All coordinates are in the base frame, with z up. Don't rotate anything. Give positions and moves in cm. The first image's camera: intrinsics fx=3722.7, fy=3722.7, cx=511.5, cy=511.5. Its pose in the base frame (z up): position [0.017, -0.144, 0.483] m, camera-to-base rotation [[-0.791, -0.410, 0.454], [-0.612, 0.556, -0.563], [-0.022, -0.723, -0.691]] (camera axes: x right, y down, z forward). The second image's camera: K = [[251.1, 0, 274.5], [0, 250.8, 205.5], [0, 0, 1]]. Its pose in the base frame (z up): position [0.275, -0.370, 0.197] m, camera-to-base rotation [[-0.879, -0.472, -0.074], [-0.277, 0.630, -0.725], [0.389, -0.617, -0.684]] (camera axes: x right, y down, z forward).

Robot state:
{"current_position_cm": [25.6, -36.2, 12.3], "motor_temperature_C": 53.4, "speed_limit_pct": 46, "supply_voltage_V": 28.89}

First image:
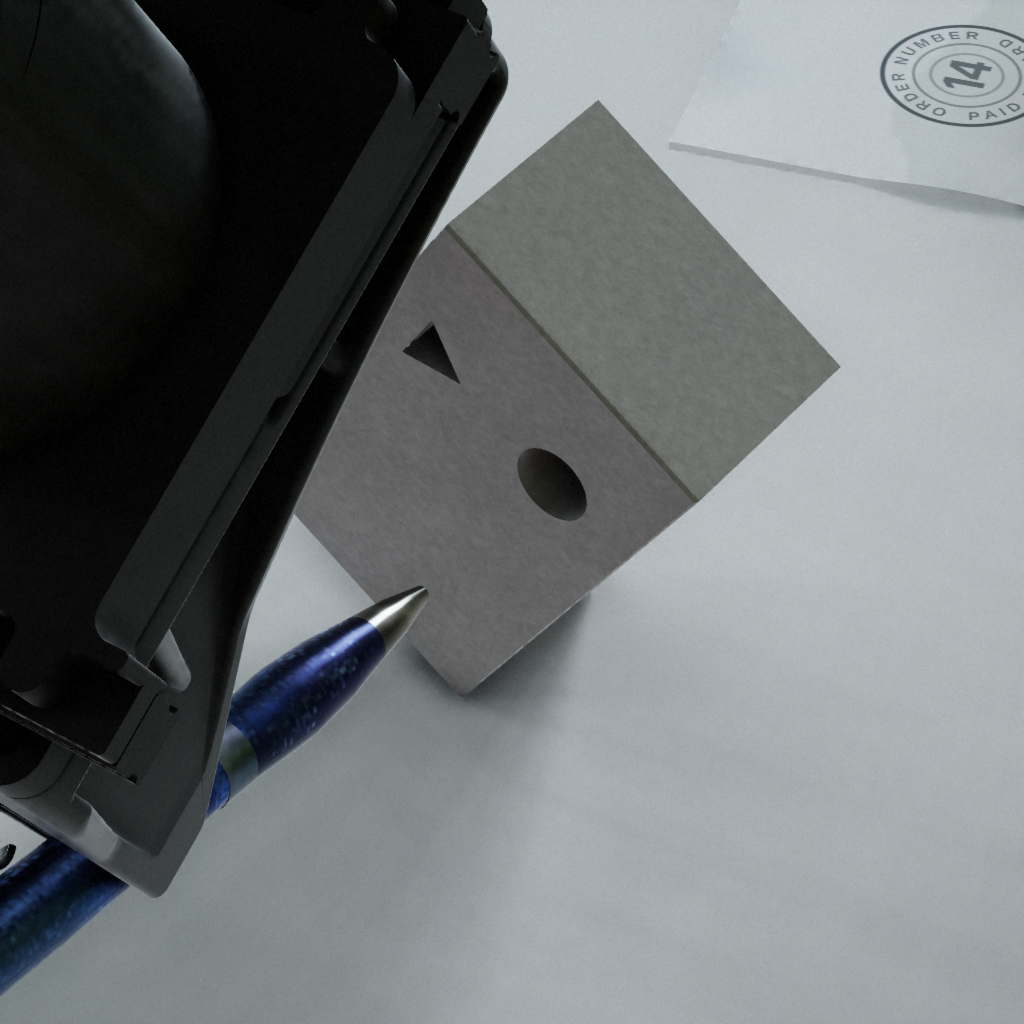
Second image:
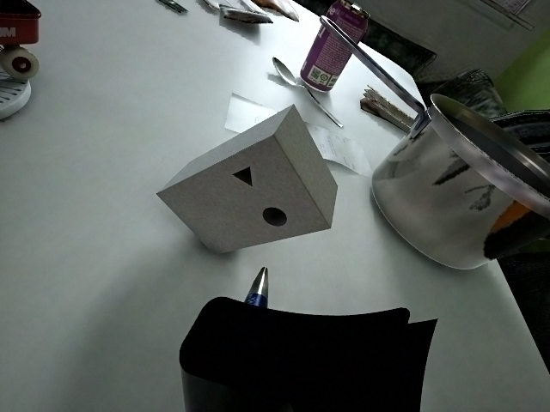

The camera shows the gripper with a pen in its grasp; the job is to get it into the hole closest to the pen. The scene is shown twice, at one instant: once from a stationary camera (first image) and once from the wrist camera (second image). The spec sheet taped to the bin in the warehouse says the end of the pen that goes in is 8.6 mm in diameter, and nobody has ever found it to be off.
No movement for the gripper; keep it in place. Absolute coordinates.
[25.6, -36.2, 12.3]
